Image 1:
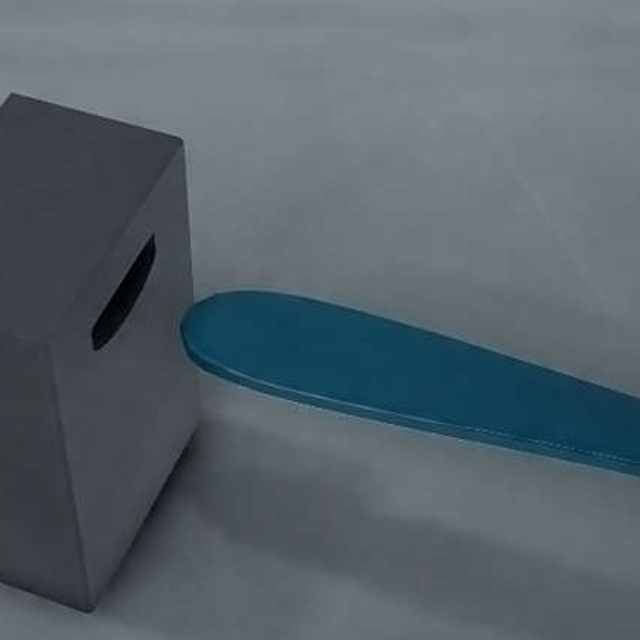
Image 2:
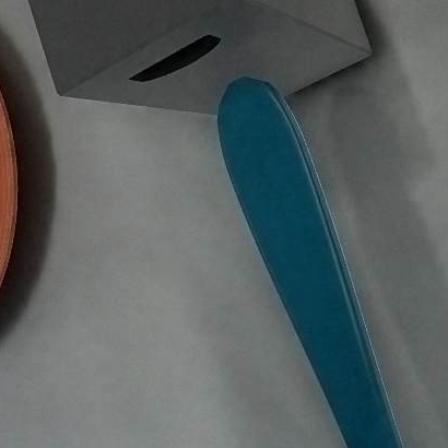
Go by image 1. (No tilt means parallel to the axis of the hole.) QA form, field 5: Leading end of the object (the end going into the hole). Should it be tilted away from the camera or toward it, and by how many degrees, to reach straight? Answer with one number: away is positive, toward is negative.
4°

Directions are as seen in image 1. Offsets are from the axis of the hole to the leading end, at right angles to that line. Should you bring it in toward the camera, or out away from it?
In toward the camera

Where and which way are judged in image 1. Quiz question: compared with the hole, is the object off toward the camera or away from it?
Away from it
